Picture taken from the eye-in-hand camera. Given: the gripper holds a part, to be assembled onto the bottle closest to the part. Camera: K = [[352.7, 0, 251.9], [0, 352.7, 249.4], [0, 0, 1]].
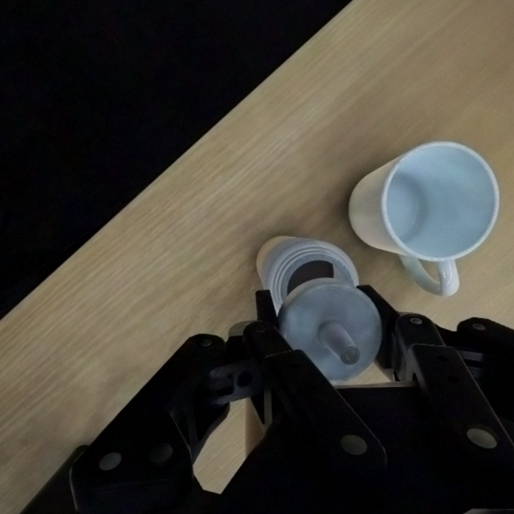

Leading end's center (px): [325, 326]
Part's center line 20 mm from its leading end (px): [338, 341]
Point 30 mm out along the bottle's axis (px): [335, 305]
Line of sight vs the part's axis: 20°
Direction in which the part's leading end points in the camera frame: [-0.03, -0.06, 1.00]
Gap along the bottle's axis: 24.6 mm
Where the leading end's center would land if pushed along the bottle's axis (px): [313, 311]

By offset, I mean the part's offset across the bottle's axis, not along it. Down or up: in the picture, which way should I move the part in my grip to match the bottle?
up
